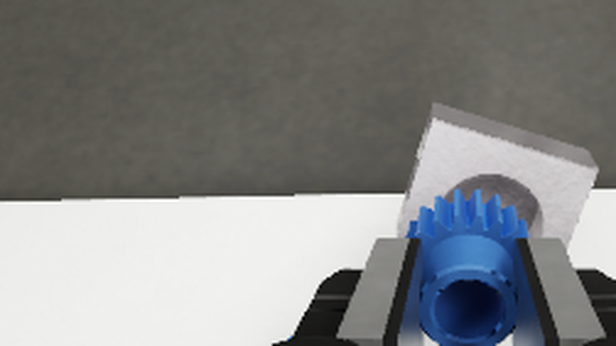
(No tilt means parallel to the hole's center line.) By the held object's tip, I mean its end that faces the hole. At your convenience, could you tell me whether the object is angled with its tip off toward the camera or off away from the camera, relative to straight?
Toward
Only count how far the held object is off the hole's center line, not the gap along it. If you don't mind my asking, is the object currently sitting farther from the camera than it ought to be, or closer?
closer
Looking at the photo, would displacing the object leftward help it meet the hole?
No
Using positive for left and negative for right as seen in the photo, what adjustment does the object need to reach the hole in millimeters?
-4.5 mm
